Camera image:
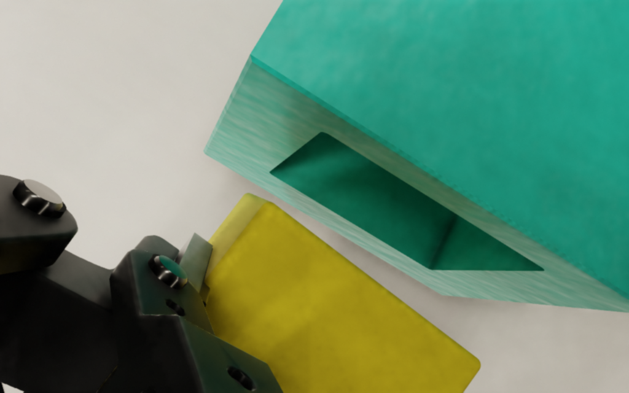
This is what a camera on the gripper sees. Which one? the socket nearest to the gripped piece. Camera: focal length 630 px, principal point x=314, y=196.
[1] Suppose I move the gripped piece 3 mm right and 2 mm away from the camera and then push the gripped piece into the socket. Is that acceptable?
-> No. Tilt the gripped piece's back end 9 degrees right and 7 degrees towards the camera, pivoting on its leading end. Then make that move, and push it straight in.
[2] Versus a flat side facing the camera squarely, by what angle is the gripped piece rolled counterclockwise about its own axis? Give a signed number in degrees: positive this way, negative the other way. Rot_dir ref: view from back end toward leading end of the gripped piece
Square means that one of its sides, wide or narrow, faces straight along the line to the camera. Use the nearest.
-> -16
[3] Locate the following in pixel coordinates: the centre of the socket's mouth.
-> x=387, y=214
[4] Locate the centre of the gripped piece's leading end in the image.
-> x=348, y=263
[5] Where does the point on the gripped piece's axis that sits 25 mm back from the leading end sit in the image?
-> x=276, y=360
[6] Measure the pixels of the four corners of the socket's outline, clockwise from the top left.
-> x=268, y=172, x=322, y=130, x=547, y=271, x=430, y=269
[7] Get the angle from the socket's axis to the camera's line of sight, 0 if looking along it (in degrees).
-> 76 degrees
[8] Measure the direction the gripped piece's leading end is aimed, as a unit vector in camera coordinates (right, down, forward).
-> [0.60, -0.80, 0.08]
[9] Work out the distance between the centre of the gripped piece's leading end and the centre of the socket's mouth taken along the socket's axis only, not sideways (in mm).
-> 14 mm
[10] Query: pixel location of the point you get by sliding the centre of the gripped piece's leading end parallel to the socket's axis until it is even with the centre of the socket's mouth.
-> x=378, y=206
